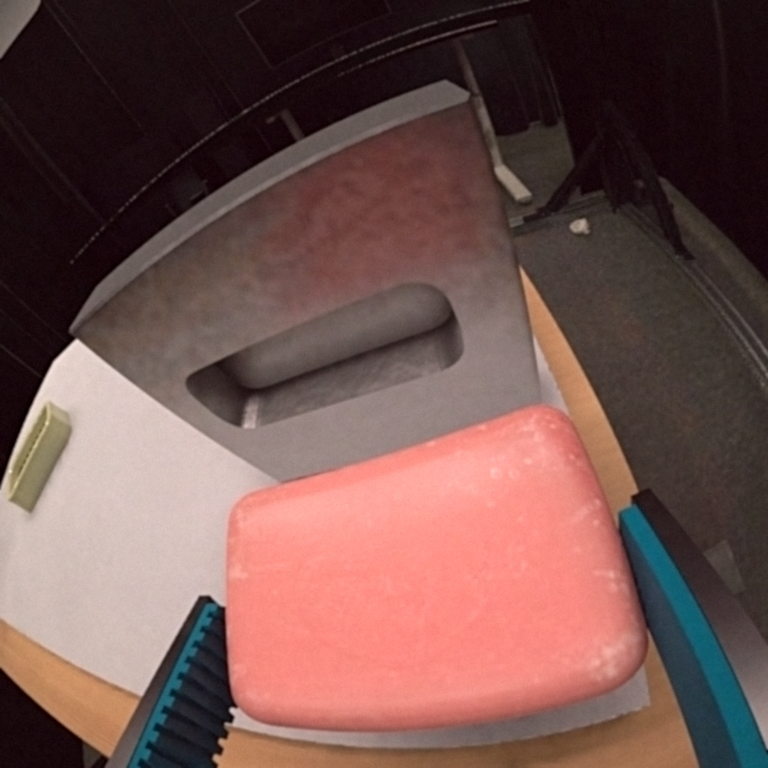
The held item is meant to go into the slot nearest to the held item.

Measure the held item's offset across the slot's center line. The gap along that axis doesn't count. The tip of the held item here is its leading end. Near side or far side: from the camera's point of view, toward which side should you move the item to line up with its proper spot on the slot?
Far side
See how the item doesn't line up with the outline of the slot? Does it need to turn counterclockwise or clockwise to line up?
counterclockwise
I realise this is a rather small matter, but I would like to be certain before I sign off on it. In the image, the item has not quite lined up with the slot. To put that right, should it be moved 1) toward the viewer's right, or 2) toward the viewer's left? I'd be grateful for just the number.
2
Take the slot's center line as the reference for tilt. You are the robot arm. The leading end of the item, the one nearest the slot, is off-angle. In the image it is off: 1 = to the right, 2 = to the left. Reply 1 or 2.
2
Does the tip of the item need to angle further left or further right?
Further right
